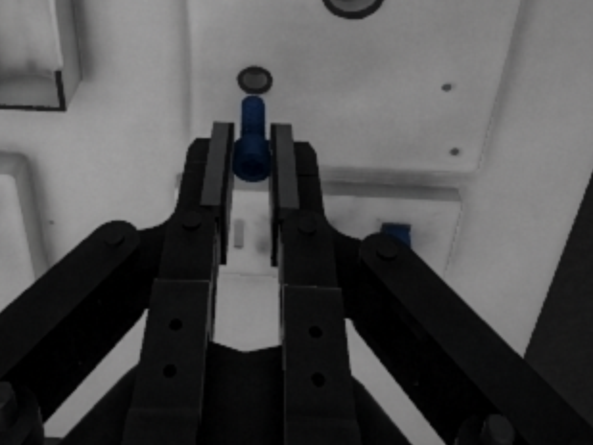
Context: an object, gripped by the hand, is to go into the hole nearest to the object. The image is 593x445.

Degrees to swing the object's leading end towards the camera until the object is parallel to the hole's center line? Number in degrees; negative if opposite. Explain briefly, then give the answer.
If it were straight, the object would be seen about 37° from end-on
It's seen about 42° from end-on
Its rear end leans 42 - 37 = 5° away from the camera, so its leading end points towards the camera
Answer: -5

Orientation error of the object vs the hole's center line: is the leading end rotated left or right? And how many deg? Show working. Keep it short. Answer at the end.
Leading end at [253, 104]
20 mm back along its center line: [252, 147]
If it were straight, that would be at [252, 143]
The difference has a component of 0.3 px right
At about 3.19 px/mm, that's 0.3 / 3.19 = 0.1 mm
Its rear end leans asin(0.1 / 20) = 0° that way
Answer: 0°

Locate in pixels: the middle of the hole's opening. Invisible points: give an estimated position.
[255, 80]

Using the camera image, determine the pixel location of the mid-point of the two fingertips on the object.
[251, 160]

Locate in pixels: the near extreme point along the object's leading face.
[253, 95]

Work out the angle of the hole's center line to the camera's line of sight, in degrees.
35

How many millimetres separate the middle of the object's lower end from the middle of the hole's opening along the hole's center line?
13.9 mm

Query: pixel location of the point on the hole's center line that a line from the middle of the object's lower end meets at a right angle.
[254, 103]

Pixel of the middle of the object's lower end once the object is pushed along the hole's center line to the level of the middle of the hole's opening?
[254, 80]

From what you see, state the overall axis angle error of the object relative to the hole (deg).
5
